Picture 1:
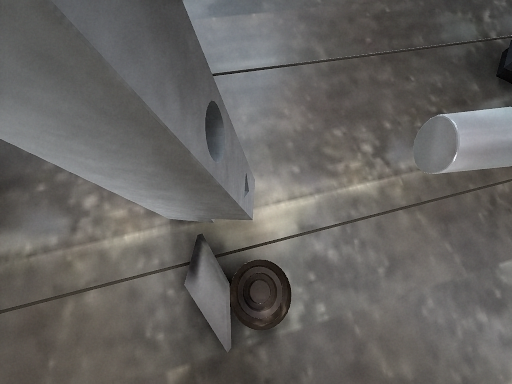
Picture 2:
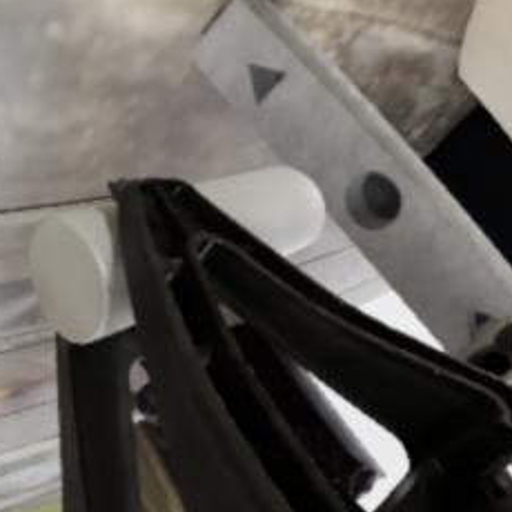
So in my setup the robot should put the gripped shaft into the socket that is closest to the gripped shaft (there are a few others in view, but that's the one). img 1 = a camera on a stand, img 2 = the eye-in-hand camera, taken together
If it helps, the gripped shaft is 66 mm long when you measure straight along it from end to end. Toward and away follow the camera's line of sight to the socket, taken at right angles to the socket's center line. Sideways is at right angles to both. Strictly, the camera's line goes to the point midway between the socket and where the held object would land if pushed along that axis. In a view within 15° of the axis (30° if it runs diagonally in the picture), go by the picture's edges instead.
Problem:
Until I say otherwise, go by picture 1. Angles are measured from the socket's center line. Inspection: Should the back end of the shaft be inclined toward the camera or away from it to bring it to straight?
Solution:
The back end should be inclined 5° toward the camera.

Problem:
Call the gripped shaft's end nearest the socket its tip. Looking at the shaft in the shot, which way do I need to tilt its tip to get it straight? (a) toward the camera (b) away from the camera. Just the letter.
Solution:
b

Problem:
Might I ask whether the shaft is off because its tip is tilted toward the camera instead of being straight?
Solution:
Yes

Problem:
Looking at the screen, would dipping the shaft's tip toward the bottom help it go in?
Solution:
No

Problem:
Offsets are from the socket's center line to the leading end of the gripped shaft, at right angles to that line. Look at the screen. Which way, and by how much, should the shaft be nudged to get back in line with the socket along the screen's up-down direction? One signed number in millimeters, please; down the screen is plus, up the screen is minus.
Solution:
-5.6 mm

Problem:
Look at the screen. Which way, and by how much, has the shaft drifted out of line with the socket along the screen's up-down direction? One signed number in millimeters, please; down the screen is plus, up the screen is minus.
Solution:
+5.6 mm

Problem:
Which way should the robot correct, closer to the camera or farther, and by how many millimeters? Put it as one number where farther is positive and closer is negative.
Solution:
-4.6 mm

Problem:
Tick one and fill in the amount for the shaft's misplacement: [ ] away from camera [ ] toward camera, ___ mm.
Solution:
Away from camera, 4.6 mm
